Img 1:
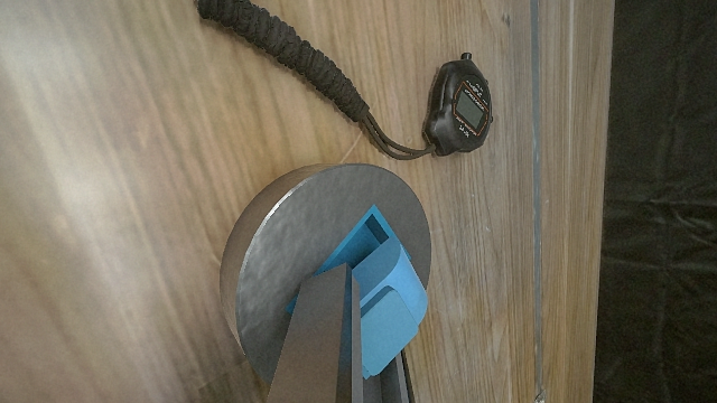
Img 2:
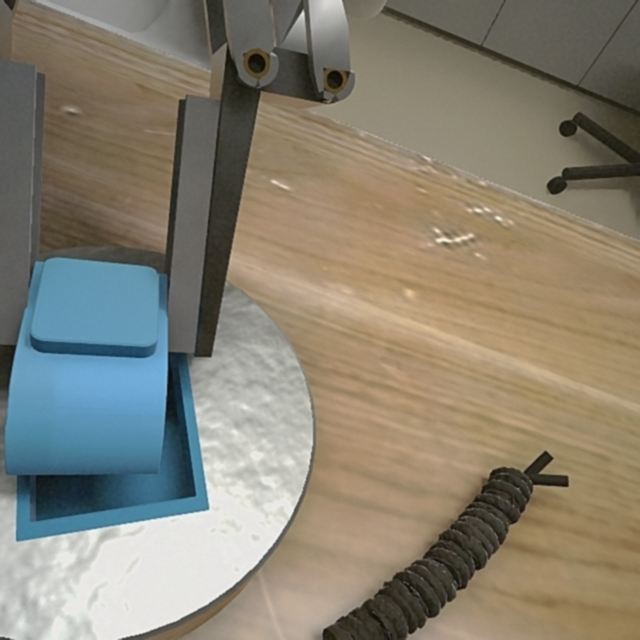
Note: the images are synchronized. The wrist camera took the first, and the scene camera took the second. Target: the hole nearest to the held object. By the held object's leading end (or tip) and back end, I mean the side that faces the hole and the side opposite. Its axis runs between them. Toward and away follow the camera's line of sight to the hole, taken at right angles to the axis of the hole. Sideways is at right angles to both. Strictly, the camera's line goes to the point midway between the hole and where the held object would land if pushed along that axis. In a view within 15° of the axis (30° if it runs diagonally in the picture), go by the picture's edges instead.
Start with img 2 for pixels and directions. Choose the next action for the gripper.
Tilt the held object's back end 3° to the left and 9° nearer to the camera, pivoting on its leading end. Turn it 7° anticlockwise, as seen from its back end. Move the held object 3.8 mm to the right. Then push it straight in.
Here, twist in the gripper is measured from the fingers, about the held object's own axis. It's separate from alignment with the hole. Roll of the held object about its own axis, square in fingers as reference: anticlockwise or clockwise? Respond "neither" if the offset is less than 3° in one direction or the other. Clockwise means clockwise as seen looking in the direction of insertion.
neither
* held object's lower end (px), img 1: [368, 292]
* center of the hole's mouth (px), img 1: [358, 279]
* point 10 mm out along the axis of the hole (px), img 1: [371, 286]
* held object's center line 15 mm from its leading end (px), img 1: [386, 308]
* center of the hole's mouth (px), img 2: [110, 407]
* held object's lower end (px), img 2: [93, 388]
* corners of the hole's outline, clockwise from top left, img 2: [30, 325], [171, 318], [196, 496], [29, 522]
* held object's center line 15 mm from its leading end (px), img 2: [95, 349]
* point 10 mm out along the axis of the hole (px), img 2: [109, 388]
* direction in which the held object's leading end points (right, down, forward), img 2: [-0.29, 0.68, 0.67]
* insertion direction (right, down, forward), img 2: [-0.27, 0.56, 0.78]
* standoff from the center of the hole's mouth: 7.1 mm
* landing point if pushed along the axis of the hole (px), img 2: [94, 401]
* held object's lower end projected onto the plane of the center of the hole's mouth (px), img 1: [359, 287]
